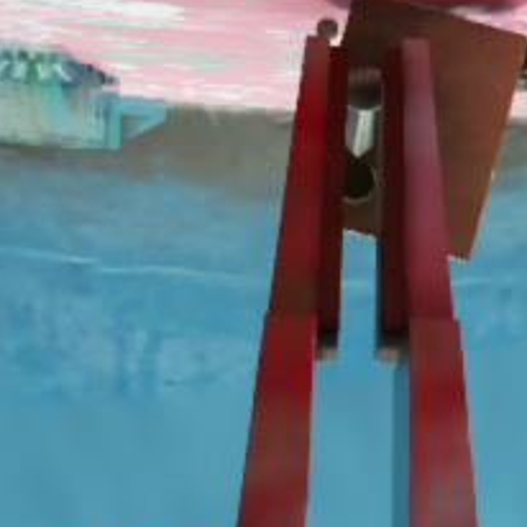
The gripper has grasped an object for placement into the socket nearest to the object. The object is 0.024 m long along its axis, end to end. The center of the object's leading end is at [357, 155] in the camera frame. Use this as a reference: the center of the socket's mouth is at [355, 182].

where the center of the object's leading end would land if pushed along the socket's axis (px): [357, 155]
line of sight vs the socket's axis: 2 deg
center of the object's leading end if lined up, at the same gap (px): [355, 182]
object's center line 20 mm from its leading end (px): [362, 100]
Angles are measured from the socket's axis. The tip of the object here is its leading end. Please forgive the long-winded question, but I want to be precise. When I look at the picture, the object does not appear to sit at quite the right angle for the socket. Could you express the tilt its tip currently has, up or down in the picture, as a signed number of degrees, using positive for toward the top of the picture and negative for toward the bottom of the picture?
-26°
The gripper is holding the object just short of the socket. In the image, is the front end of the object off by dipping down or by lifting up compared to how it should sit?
down
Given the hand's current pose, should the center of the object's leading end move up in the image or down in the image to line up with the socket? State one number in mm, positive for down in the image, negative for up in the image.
5
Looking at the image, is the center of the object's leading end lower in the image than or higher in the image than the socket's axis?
higher
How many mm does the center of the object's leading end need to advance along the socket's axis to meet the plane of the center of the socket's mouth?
Can't tell exactly from nearly end-on: roughly 0 to 14 mm. A look from the side would help.
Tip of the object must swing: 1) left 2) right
2
